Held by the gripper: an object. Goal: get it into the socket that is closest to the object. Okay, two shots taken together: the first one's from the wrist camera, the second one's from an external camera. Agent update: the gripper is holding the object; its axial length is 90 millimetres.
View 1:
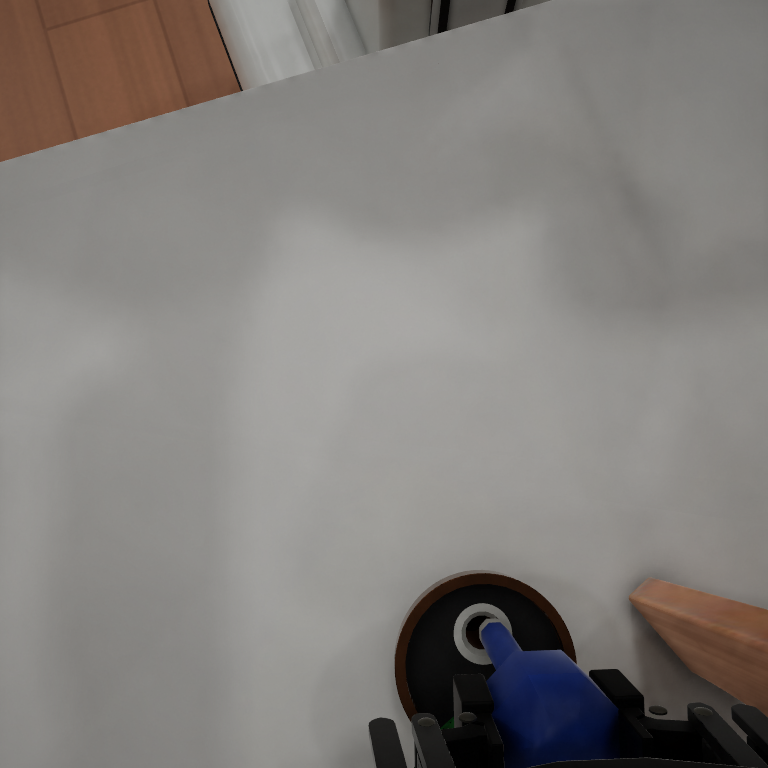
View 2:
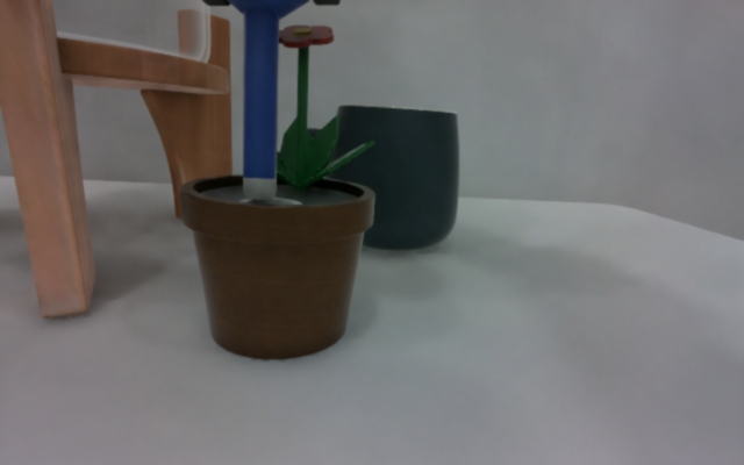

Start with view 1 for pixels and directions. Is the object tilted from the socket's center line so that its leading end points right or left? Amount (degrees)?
2 degrees left
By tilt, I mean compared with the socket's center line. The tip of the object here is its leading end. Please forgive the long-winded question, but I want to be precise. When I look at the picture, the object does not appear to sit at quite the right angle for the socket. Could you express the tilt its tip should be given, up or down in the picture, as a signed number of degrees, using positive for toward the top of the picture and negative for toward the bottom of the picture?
-7°
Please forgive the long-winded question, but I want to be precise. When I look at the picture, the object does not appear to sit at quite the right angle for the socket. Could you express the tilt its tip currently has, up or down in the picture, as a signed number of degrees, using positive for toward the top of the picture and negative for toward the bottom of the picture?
+7°
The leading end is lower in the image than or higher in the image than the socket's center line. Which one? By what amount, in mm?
1.7 mm higher
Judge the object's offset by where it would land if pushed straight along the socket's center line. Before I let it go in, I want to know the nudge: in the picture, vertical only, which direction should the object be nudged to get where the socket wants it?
Down
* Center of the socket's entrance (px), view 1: [482, 633]
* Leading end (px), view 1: [491, 629]
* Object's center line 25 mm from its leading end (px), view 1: [506, 654]
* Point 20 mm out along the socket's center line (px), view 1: [491, 646]
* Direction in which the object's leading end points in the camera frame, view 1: [-0.04, 0.04, 1.00]
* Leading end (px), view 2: [259, 199]
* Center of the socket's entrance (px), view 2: [270, 203]
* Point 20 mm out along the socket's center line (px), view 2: [270, 143]
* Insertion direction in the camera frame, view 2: [-0.07, 0.96, 0.26]
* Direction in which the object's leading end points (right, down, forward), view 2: [-0.05, 0.99, 0.14]
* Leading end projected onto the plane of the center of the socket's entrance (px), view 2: [259, 203]
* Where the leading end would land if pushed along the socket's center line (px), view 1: [490, 629]
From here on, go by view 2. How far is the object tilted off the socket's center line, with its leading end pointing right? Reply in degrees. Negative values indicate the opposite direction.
-1
